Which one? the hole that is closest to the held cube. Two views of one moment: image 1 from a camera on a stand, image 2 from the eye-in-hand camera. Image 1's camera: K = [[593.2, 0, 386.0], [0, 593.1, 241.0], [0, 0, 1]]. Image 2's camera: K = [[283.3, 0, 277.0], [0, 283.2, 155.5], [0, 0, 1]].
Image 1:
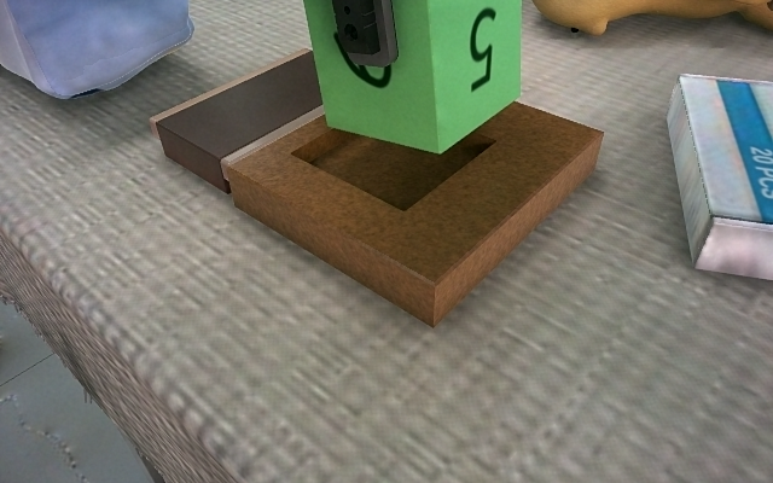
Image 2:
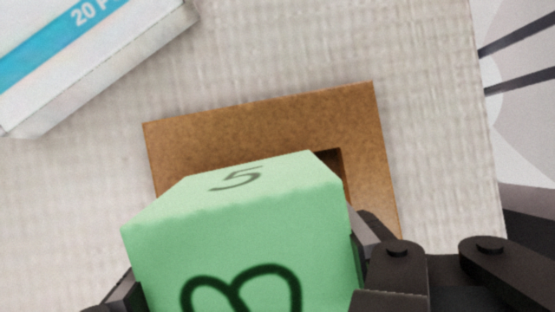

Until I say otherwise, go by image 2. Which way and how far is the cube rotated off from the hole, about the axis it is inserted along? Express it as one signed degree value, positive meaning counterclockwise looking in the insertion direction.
+2°
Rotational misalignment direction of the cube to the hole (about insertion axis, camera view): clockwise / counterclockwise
counterclockwise
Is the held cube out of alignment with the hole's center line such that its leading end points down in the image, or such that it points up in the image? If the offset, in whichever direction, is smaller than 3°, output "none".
up
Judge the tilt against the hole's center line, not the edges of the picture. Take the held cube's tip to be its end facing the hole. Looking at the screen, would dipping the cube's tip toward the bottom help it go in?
Yes
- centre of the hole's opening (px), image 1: [394, 147]
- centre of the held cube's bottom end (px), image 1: [424, 112]
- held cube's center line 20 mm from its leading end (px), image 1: [420, 70]
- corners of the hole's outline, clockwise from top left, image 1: [289, 153], [386, 97], [497, 140], [404, 211]
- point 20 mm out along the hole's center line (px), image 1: [393, 109]
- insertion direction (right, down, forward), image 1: [0.02, 0.75, 0.66]
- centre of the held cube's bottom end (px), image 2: [261, 221]
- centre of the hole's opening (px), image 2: [292, 217]
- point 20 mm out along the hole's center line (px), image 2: [295, 225]
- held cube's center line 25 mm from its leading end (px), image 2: [259, 242]
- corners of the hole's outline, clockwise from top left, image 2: [221, 169], [340, 146], [362, 263], [244, 287]
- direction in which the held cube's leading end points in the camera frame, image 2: [-0.03, -0.16, 0.99]
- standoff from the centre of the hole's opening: 12.2 mm
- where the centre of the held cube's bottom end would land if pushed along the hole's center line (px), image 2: [261, 216]
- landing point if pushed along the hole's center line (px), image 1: [423, 134]
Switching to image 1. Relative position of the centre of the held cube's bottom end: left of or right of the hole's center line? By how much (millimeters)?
right, 13.9 mm
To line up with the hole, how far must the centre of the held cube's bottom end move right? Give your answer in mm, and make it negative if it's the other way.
-13.9
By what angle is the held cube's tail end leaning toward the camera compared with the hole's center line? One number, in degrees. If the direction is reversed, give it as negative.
-6
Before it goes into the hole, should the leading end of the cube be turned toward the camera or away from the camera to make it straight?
away
